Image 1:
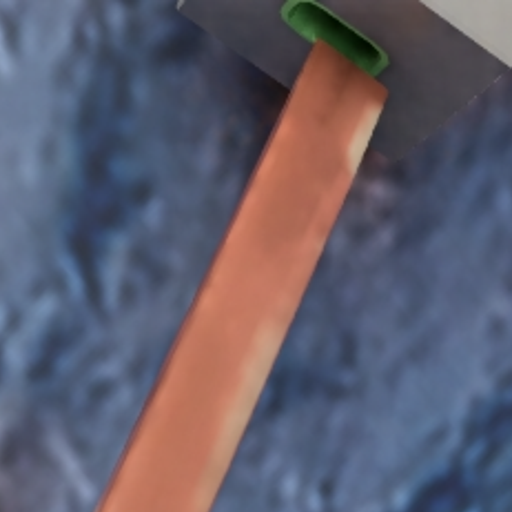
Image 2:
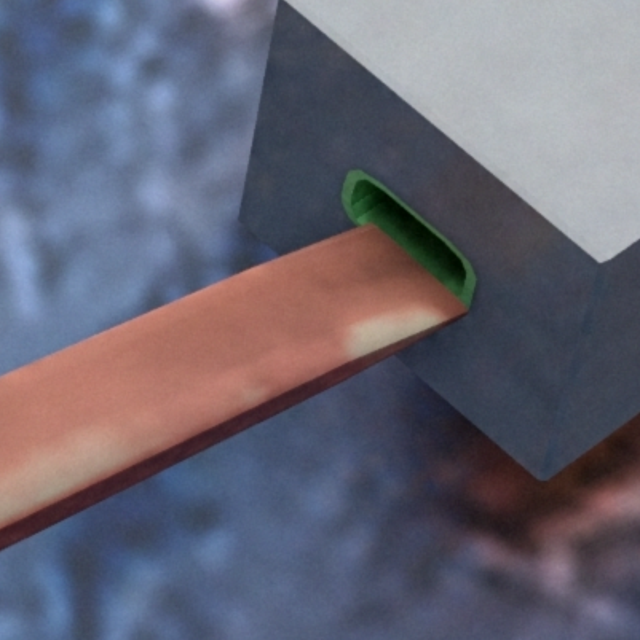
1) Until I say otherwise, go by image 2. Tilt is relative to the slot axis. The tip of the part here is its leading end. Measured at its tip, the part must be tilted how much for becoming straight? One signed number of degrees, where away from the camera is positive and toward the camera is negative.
-13°

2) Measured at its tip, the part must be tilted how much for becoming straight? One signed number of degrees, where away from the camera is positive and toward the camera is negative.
-13°

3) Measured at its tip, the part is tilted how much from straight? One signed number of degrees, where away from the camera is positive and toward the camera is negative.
+13°

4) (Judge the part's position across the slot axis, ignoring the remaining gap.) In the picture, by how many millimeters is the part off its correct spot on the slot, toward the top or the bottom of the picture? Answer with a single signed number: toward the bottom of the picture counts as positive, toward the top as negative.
+2.2 mm

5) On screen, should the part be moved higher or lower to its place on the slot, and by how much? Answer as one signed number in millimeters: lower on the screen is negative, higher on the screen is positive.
+2.2 mm

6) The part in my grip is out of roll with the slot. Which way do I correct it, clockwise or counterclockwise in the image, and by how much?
Counterclockwise, by 2°.

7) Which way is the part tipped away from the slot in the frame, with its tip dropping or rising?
dropping

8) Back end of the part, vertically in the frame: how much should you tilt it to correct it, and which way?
7°, down

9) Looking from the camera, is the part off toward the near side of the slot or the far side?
Near side

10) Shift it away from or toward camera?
Away
